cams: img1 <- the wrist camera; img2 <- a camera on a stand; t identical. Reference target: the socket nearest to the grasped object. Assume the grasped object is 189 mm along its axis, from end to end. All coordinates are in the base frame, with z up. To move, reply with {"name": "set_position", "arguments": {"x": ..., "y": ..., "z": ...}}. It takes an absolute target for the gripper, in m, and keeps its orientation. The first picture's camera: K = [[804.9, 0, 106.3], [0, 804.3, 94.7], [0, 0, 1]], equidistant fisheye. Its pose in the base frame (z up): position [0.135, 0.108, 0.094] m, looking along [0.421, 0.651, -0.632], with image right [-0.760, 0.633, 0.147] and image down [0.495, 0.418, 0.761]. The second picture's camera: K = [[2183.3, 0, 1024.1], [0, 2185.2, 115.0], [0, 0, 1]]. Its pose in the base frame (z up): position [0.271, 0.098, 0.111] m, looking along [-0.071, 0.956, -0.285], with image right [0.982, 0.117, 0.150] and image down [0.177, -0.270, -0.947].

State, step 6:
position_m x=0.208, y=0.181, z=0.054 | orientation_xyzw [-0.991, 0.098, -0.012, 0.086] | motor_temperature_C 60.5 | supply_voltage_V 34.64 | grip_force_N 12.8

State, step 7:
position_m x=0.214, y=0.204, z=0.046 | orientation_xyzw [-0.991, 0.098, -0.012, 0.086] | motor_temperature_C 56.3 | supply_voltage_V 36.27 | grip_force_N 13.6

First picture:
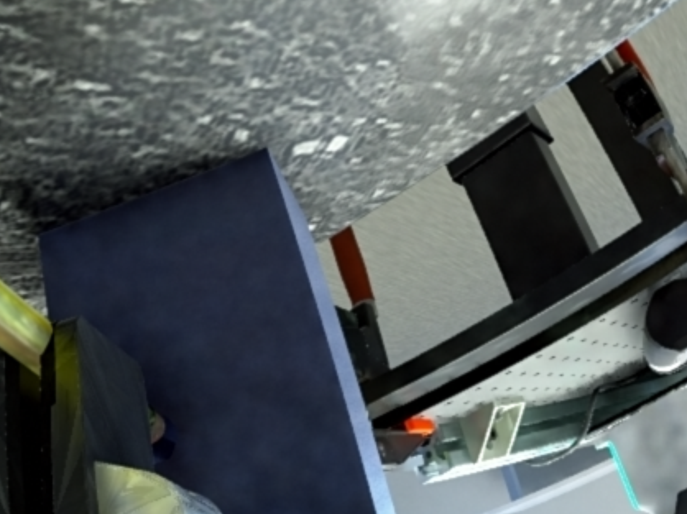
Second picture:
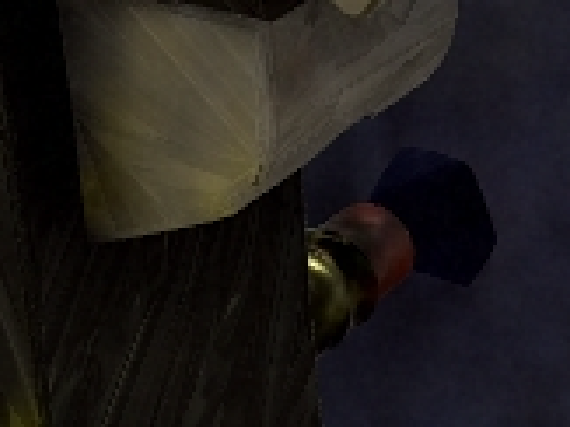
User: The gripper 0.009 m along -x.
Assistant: {"name": "set_position", "arguments": {"x": 0.205, "y": 0.204, "z": 0.046}}

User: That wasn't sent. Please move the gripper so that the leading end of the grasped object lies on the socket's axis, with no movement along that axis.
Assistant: {"name": "set_position", "arguments": {"x": 0.215, "y": 0.204, "z": 0.047}}

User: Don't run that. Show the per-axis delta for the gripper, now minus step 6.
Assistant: x=0.006, y=0.023, z=-0.008
